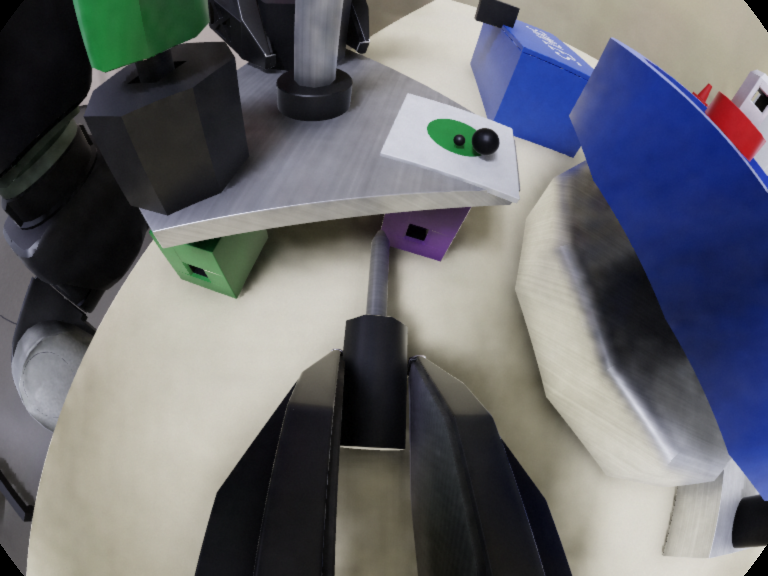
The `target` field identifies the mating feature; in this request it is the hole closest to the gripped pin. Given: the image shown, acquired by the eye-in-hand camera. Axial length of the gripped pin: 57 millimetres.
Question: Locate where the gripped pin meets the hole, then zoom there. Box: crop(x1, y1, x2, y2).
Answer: crop(270, 170, 480, 380)
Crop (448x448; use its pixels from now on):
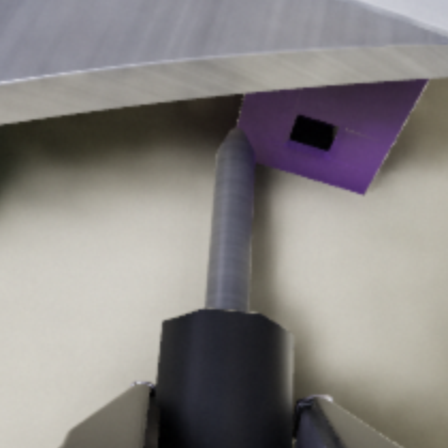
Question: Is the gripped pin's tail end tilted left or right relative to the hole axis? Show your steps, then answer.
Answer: Leading end at [237, 131]
30 mm back along its center line: [224, 342]
If it were straight, that would be at [170, 335]
The difference has a component of 54.2 px right
At about 9.13 px/mm, that's 54.2 / 9.13 = 5.9 mm
Its tail end leans asin(5.9 / 30) = 11° that way, so its leading end points left
Answer: Right
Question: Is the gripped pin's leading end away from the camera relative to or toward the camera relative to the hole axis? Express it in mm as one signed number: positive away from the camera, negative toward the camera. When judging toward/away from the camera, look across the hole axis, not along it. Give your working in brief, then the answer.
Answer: Leading end at [237, 131], hole at [313, 136]
Gap along the axis ≈ 6.5 mm
Pushed straight in, it lands at [248, 97]
Its miss has a component of 19.9 px toward the camera
Scale that way ≈ 4.66 px/mm
Offset = 19.9 / 4.66 = 4.3 mm
Answer: -4.3
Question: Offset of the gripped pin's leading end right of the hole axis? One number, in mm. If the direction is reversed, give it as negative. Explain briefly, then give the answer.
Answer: Leading end at [237, 131], hole at [313, 136]
Gap along the axis ≈ 6.5 mm
Pushed straight in, it lands at [248, 97]
Its miss has a component of 72.6 px left
Scale that way ≈ 7.13 px/mm
Offset = 72.6 / 7.13 = 10.2 mm
Answer: -10.2
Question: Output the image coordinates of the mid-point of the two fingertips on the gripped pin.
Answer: [216, 436]
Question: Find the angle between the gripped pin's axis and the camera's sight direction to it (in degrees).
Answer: 49°
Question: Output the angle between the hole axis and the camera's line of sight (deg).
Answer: 50°
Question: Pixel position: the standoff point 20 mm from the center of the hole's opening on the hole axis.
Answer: [284, 253]
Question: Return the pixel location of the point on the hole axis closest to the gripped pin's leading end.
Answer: [304, 171]
